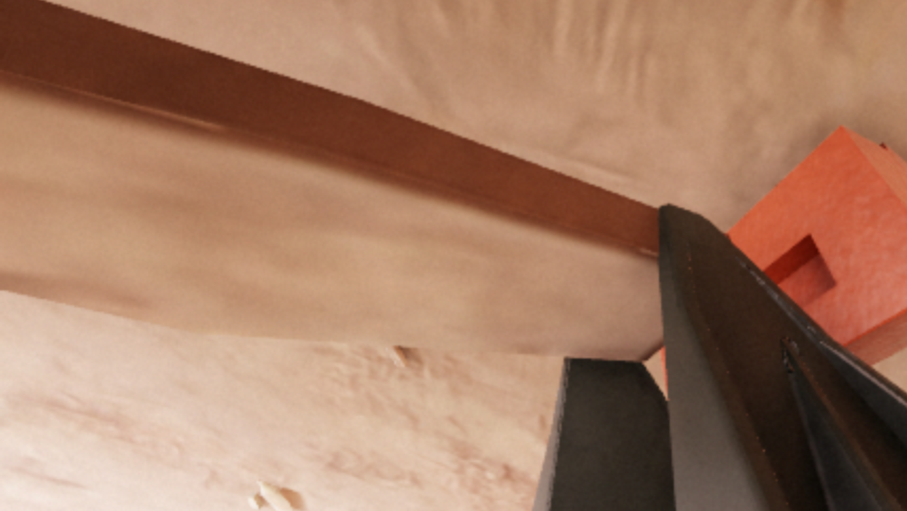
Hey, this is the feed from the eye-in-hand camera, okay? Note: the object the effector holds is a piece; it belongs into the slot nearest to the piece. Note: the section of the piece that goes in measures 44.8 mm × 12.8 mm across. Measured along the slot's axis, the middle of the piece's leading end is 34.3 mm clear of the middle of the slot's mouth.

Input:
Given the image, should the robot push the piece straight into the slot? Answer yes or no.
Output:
No. Swing the piece's rear end 3 degrees toward the bottom of the picture and 3 degrees to the near side, pivoting on its leading end. Move the piece 3.5 mm toward the top of the picture and 3.6 mm to the far side. Then guide it straight in.
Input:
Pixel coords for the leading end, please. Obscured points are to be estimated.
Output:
[686, 301]
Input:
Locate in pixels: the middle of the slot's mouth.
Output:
[766, 299]
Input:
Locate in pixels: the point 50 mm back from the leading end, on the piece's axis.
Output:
[491, 263]
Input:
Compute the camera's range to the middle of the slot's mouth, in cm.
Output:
14.0 cm
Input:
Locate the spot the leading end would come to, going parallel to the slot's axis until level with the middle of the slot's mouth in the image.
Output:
[774, 312]
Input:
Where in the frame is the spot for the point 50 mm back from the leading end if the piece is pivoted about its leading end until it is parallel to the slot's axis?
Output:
[489, 277]
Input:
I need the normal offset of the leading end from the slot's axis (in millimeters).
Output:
5.1 mm
